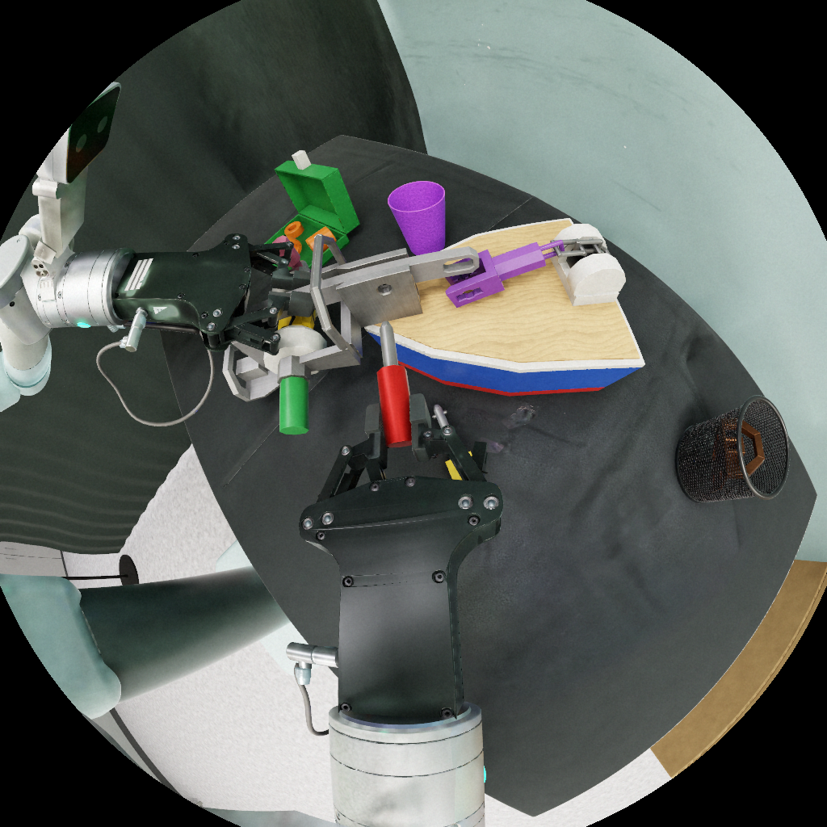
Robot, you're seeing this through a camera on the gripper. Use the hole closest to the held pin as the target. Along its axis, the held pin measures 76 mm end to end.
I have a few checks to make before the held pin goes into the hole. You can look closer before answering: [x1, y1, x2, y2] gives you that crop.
[330, 250, 460, 380]
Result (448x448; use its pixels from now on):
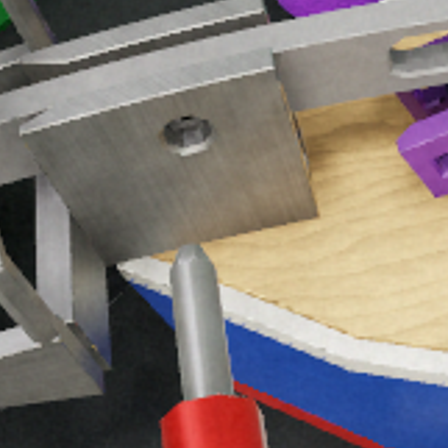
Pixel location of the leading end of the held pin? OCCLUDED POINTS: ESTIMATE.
(190, 249)
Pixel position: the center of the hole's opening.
(188, 135)
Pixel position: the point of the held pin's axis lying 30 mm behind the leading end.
(209, 398)
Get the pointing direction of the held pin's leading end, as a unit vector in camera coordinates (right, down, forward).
[-0.14, -0.95, 0.27]
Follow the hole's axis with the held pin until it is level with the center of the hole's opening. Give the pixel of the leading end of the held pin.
(178, 128)
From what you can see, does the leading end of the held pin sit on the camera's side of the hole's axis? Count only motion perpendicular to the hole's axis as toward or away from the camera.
yes
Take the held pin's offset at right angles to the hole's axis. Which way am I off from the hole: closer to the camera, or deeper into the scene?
Closer to the camera.
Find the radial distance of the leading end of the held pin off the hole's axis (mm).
3 mm
